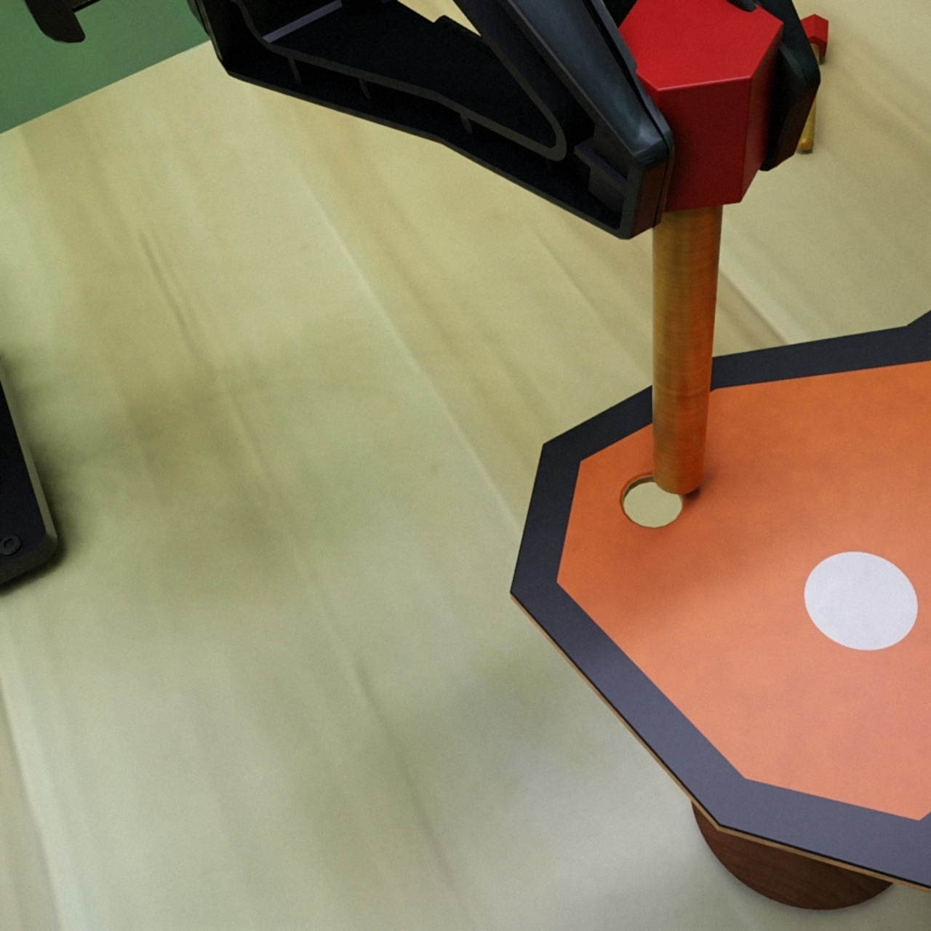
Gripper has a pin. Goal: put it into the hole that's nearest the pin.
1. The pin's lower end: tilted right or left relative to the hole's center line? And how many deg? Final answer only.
0 degrees
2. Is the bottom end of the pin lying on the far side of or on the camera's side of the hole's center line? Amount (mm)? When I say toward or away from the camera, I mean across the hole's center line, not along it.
far side, 2.8 mm
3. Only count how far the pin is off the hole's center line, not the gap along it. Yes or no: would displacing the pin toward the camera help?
Yes
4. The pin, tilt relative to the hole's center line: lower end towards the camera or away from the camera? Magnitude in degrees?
0 degrees
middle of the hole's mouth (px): [652, 499]
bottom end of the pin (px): [677, 478]
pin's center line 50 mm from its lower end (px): [685, 263]
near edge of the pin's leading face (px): [677, 499]
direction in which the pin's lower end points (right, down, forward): [0.15, 0.53, 0.83]
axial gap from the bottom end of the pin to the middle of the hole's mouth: 2.4 mm
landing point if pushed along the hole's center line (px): [677, 485]
